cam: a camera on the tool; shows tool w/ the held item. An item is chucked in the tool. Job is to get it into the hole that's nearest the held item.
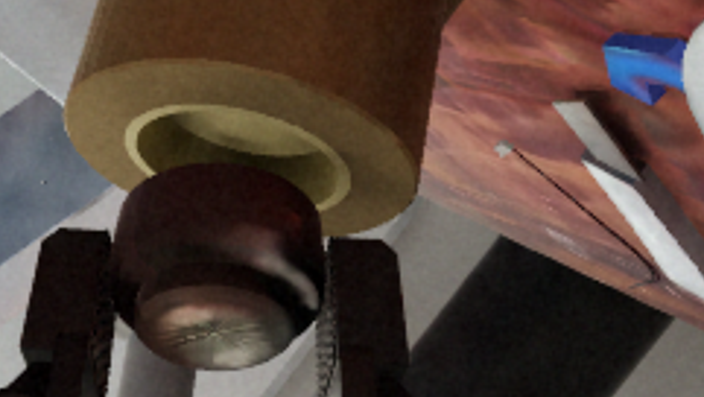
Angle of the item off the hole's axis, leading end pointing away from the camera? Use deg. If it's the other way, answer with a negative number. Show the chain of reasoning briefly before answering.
If it were straight, the item would be seen about 69° from end-on
It's seen about 53° from end-on
Its back end leans 69 - 53 = 16° nearer to the camera, so its leading end points further from the camera
Answer: +16
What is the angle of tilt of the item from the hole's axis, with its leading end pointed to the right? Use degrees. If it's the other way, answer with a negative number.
-8
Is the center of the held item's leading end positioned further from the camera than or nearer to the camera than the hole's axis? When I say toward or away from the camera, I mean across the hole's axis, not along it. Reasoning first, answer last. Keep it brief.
Leading end at [219, 229], hole at [236, 166]
Gap along the axis ≈ 12.5 mm
Pushed straight in, it lands at [237, 151]
Its miss has a component of 14.2 px nearer to the camera
Scale that way ≈ 2.98 px/mm
Offset = 14.2 / 2.98 = 4.8 mm
Answer: Nearer
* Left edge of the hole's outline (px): [135, 142]
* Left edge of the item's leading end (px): [117, 217]
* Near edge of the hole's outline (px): [247, 116]
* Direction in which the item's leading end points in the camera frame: [0.06, -0.81, 0.59]
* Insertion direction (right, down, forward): [0.22, -0.91, 0.35]
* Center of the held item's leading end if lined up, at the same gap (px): [218, 241]
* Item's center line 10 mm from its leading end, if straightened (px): [203, 295]
